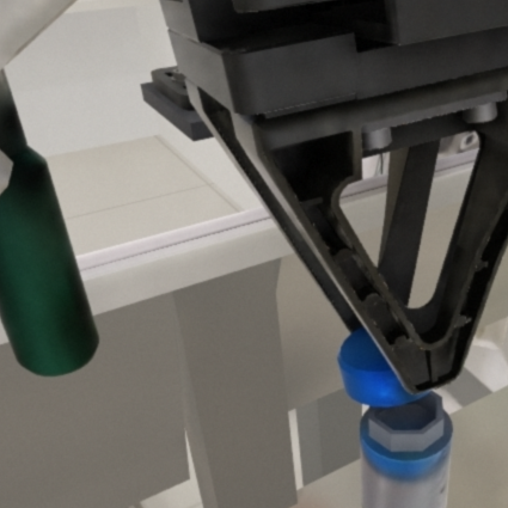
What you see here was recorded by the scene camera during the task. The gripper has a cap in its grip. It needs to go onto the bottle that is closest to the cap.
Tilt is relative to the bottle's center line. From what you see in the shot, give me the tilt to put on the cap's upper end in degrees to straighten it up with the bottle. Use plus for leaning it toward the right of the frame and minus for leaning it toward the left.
10°

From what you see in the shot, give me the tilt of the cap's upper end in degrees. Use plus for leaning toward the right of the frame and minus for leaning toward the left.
-10°

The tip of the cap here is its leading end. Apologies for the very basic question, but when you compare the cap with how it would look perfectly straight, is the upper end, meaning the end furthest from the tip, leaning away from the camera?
Yes

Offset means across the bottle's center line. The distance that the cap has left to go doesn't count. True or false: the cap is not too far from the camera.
False

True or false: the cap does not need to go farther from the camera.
True

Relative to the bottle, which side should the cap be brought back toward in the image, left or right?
Right
